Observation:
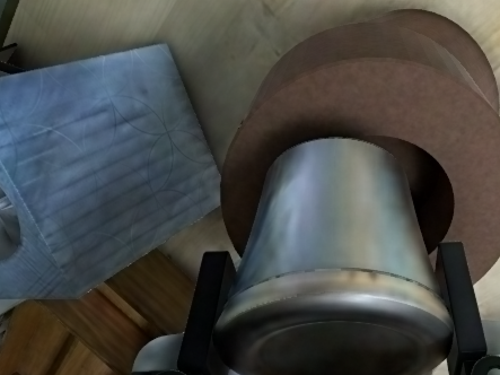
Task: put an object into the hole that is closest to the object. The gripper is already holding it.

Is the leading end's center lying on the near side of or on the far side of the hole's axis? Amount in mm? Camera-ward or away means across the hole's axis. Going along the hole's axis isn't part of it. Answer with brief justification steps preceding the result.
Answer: Leading end at (337, 188), hole at (372, 211)
Gap along the axis ≈ 12.2 mm
Pushed straight in, it lands at (337, 172)
Its miss has a component of 39.5 px to the near side
Scale that way ≈ 2.36 px/mm
Offset = 39.5 / 2.36 = 16.7 mm
So: near side, 16.7 mm

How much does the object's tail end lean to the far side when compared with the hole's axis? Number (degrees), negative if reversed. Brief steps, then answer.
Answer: If it were straight, the object would be seen about 28° from end-on
It's seen about 49° from end-on
Its tail end leans 49 - 28 = 21° to the far side, so its leading end points to the near side
So: 21
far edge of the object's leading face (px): (339, 230)
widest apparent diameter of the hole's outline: 163 px
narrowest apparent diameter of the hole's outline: 139 px
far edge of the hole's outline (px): (372, 276)
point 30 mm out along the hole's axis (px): (376, 257)
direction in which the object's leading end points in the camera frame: [-0.04, -0.80, 0.60]
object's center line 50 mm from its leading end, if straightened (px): (332, 280)
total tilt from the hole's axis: 21 deg
